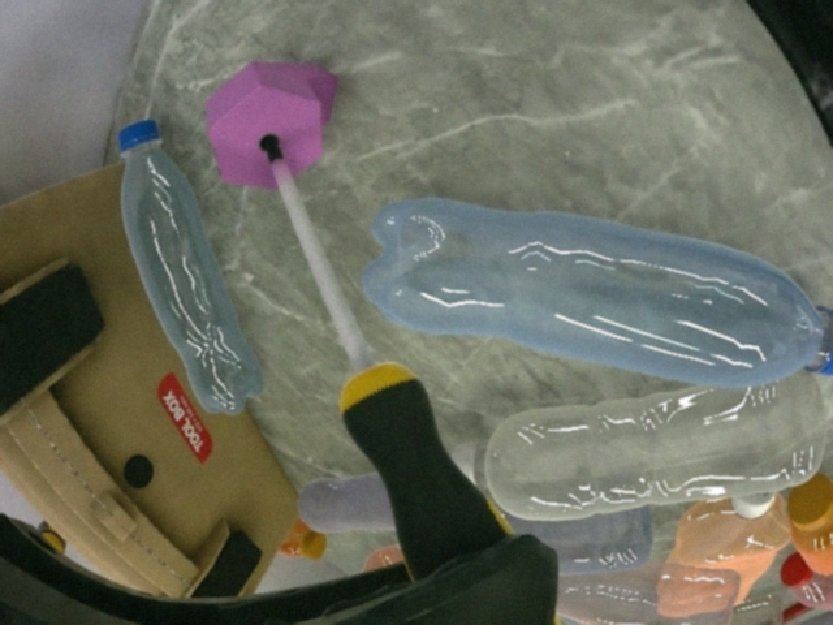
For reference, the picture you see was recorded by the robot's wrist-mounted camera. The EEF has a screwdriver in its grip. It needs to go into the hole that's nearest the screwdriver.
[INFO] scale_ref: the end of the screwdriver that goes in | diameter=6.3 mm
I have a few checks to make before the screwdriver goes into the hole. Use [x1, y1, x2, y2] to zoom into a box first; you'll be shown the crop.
[200, 90, 340, 230]
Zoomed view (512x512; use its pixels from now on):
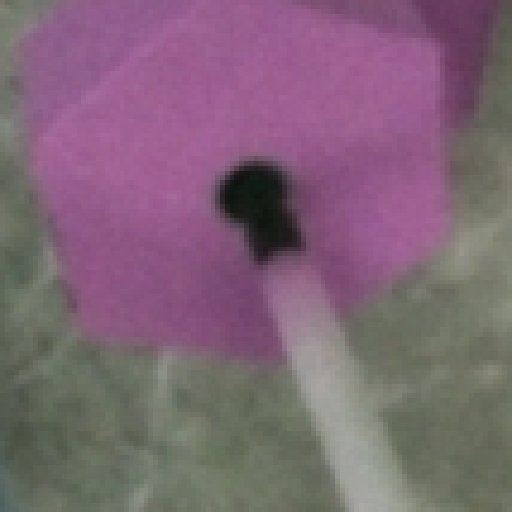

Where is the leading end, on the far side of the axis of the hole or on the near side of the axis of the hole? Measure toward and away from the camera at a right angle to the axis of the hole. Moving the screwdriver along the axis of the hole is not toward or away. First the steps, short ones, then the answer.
Leading end at (261, 206), hole at (252, 193)
Gap along the axis ≈ 0.1 mm
Pushed straight in, it lands at (261, 205)
Its miss has a component of 14.9 px to the far side
Scale that way ≈ 7.64 px/mm
Offset = 14.9 / 7.64 = 2.0 mm
Answer: Far side

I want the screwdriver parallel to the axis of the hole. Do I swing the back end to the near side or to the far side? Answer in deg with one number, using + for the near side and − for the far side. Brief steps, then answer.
Leading end at (261, 206)
30 mm back along its center line: (332, 385)
If it were straight, that would be at (322, 366)
The difference has a component of 22.6 px to the far side
At about 8.12 px/mm, that's 22.6 / 8.12 = 2.8 mm
Its back end leans asin(2.8 / 30) = 5° that way, so its leading end points to the near side
Answer: 5

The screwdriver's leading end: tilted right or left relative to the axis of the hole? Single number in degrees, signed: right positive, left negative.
0
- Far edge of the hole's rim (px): (262, 219)
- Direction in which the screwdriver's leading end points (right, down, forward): [-0.45, -0.82, 0.35]
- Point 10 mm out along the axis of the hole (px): (270, 240)
